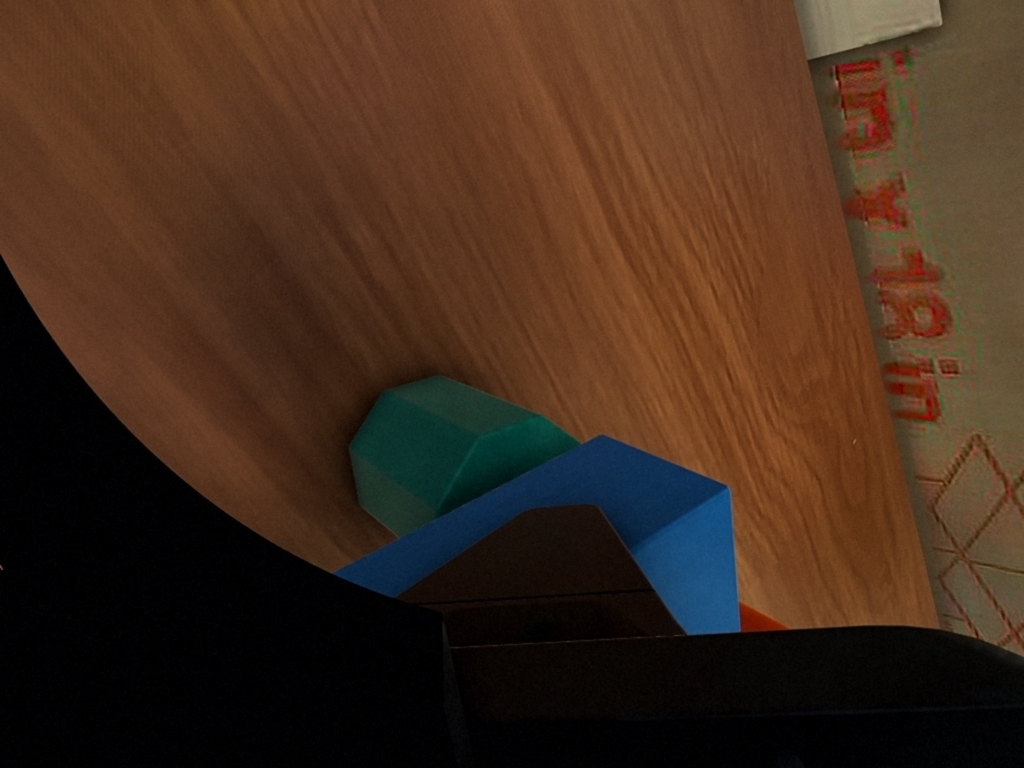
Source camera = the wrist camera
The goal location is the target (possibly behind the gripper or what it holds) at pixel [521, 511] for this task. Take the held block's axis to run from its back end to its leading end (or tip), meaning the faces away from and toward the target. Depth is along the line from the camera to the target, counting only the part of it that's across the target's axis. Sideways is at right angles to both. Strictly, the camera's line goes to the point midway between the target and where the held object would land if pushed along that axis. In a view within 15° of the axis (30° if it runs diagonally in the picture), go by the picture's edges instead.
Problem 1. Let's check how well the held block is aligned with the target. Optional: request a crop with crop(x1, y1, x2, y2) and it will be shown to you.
crop(70, 228, 610, 768)
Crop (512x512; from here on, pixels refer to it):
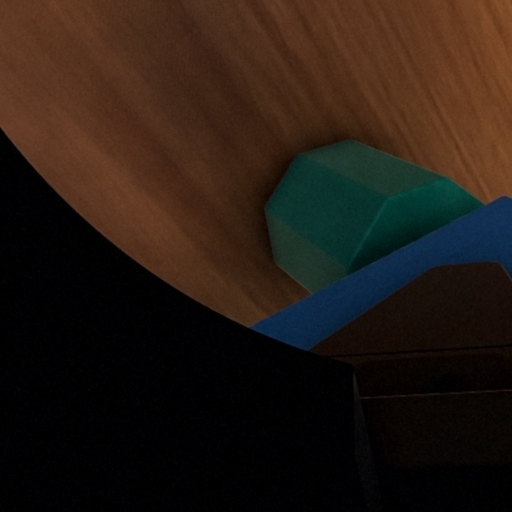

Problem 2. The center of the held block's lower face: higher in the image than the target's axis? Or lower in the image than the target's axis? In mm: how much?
Lower, 13.1 mm

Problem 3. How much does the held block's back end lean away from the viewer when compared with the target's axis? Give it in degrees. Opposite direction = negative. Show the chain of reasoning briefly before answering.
If it were straight, the held block would be seen about 42° from end-on
It's seen about 43° from end-on
Its back end leans 43 - 42 = 1° away from the viewer, so its leading end points toward the viewer
Final answer: 1

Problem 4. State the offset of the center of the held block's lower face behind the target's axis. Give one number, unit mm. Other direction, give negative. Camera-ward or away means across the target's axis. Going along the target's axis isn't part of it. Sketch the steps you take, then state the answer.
Leading end at (389, 327), target at (428, 268)
Gap along the axis ≈ 11.5 mm
Pushed straight on, it lands at (357, 302)
Its miss has a component of 40.8 px toward the viewer
Scale that way ≈ 3.93 px/mm
Offset = 40.8 / 3.93 = 10.4 mm
Final answer: -10.4

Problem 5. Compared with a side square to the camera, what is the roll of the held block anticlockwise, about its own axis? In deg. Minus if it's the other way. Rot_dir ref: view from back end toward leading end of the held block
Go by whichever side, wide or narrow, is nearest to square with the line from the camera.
-31
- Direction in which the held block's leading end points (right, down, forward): [-0.57, -0.22, 0.79]
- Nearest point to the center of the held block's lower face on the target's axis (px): (463, 289)
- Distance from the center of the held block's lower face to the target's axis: 16.7 mm
